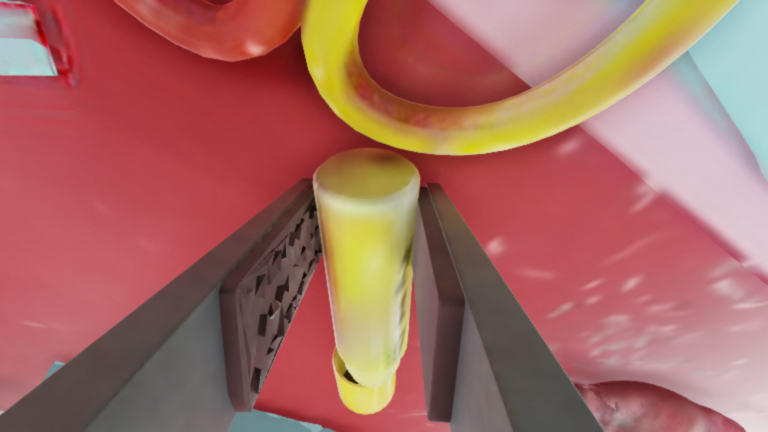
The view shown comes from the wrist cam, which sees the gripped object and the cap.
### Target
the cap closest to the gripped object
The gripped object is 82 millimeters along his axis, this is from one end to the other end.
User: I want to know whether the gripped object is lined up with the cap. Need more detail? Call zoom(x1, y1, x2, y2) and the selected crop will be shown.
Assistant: zoom(240, 202, 470, 432)
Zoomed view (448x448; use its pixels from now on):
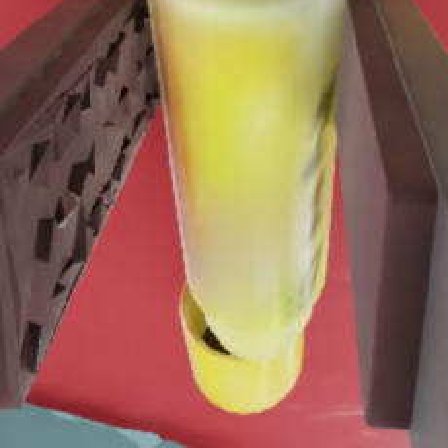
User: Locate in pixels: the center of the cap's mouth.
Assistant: [242, 300]
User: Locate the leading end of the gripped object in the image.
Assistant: [258, 315]
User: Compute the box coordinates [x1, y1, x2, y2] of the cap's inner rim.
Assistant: [187, 251, 296, 355]
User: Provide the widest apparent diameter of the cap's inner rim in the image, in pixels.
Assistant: 110
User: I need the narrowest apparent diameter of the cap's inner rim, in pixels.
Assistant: 103
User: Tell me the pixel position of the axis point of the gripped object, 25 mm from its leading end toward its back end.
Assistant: [255, 236]
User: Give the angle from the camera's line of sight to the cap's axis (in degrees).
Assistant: 26
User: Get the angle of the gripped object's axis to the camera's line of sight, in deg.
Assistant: 29
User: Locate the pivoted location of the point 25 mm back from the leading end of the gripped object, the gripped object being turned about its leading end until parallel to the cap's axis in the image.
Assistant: [254, 245]
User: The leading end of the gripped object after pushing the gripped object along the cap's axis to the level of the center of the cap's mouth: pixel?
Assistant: [258, 319]
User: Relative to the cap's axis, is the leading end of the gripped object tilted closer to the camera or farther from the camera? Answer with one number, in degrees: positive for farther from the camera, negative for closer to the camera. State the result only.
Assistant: -4
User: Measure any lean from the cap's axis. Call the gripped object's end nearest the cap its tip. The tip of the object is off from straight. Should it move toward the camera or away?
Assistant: away
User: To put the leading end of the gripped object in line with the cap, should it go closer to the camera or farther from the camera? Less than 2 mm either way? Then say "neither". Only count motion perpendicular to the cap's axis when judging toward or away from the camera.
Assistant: farther
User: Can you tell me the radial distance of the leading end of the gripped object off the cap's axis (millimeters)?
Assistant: 5.0
